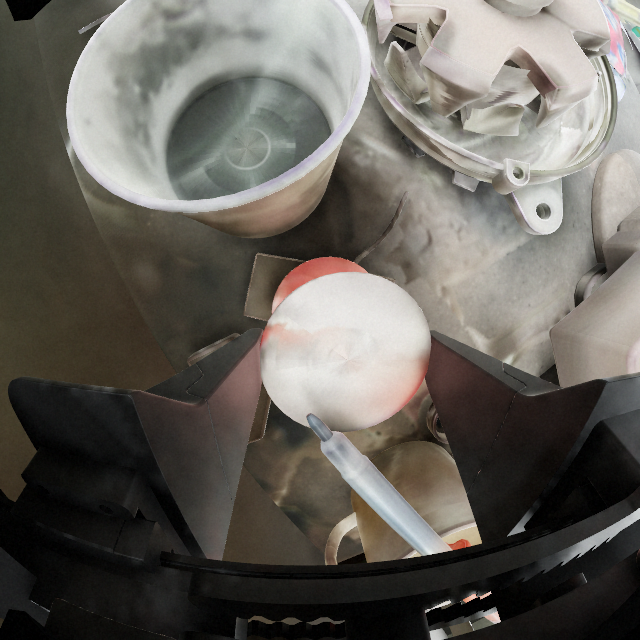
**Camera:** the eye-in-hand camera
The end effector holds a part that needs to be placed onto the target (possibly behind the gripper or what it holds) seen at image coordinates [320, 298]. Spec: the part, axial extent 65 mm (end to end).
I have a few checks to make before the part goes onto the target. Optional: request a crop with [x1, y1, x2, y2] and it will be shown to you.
[140, 170, 450, 480]
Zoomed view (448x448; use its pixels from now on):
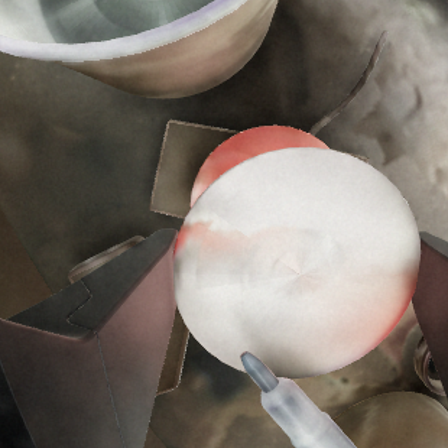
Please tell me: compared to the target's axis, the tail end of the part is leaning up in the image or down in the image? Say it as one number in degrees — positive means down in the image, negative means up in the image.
5
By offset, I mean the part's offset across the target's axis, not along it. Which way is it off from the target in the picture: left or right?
Right
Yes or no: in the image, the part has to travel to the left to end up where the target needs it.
Yes
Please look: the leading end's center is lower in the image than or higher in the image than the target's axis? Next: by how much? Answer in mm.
5.9 mm lower
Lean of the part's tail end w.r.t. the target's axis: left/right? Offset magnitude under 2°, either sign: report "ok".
ok
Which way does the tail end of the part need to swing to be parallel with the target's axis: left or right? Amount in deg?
1° right
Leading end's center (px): [271, 204]
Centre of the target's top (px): [260, 185]
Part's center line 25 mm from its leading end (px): [278, 224]
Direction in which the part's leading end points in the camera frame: [-0.06, -0.26, 0.96]
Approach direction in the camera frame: [-0.08, -0.17, 0.98]
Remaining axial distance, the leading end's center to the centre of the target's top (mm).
Unclear when looking along the axis: probably 1 to 19 mm. A side view would help.
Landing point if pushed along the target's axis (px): [268, 201]
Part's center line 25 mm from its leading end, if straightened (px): [279, 216]
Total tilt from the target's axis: 5°
